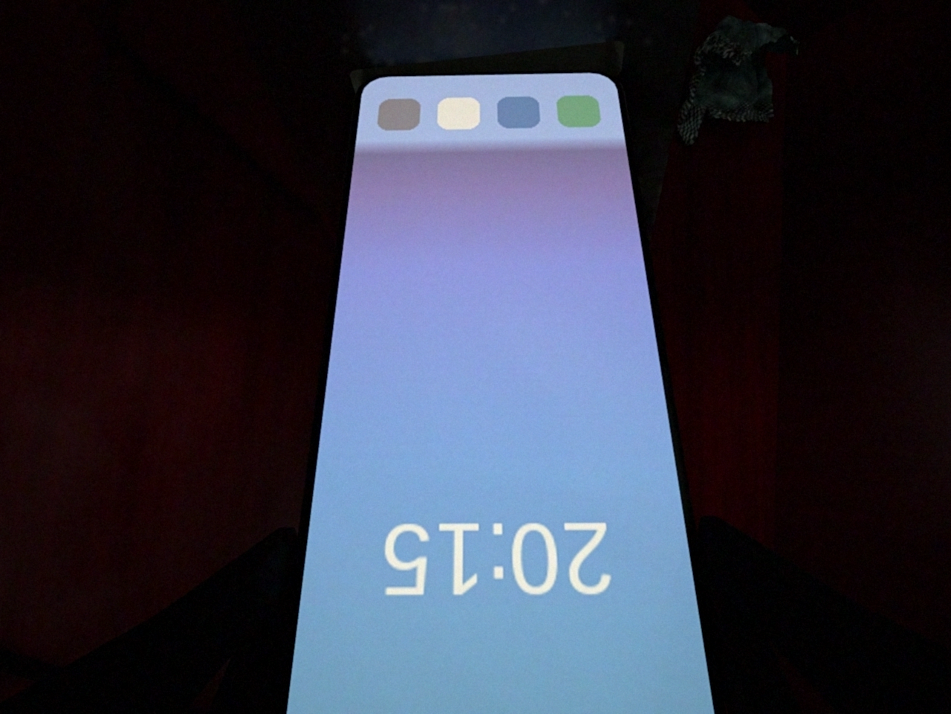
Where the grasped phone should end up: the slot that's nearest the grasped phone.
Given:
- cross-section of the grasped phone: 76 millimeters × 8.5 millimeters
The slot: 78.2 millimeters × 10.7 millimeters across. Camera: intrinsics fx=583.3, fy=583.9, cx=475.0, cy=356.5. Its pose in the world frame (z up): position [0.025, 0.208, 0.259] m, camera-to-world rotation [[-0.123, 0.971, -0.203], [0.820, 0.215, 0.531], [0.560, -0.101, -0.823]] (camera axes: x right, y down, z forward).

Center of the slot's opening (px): (485, 73)
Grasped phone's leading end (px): (488, 82)
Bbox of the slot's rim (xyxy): [348, 39, 624, 103]
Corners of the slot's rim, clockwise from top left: (348, 70), (624, 39), (620, 75), (358, 103)
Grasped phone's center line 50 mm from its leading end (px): (490, 217)
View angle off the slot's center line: 33°
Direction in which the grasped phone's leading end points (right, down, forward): [0.00, -0.90, 0.44]
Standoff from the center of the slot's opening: 1 mm
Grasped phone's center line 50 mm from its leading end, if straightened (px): (492, 206)
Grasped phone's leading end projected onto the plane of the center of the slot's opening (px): (488, 80)

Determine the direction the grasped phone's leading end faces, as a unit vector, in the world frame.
[-0.96, 0.04, -0.27]

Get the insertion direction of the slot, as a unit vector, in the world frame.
[-0.94, 0.08, -0.34]

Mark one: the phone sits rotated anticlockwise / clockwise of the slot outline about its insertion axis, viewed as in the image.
clockwise

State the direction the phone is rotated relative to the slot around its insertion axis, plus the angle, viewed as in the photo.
clockwise, 5°

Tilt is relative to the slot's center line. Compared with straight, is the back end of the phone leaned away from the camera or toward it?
Away from the camera

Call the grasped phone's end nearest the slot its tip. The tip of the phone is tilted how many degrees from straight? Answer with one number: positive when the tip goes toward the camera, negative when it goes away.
+5°

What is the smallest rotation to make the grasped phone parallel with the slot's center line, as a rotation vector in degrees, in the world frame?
[0, -4, -2]

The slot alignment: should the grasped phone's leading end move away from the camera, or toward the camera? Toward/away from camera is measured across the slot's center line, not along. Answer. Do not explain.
Toward

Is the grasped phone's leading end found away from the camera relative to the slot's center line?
Yes

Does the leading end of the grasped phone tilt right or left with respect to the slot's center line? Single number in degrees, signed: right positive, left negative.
1

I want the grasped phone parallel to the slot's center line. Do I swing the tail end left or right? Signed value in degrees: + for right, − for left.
1

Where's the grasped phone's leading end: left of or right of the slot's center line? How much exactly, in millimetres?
Right, 1 mm

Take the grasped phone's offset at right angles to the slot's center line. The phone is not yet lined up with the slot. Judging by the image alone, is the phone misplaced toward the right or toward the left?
Toward the right

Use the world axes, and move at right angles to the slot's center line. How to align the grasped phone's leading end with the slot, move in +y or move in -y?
-y

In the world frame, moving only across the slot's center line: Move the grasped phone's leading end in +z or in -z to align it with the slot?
+z
